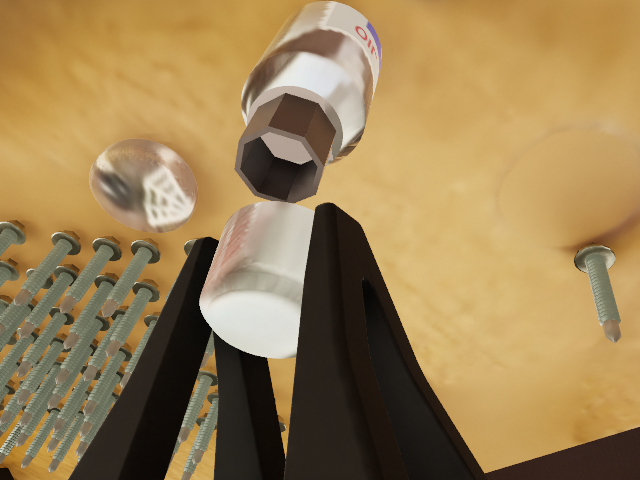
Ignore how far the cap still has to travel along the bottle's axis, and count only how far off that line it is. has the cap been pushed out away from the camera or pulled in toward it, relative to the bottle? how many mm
pushed out away from the camera, 4 mm
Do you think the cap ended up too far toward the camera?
No
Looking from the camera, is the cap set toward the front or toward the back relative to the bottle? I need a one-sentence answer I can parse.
It is set toward the back.
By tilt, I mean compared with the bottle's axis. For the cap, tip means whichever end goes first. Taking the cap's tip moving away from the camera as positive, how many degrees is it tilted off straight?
-5°
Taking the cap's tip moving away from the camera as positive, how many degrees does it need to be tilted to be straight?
5°
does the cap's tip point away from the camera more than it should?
no
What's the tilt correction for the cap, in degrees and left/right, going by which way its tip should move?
3° right
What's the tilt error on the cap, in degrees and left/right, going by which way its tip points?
3° left
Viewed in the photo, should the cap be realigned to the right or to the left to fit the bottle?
Left
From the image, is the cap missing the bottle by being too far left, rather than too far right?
No
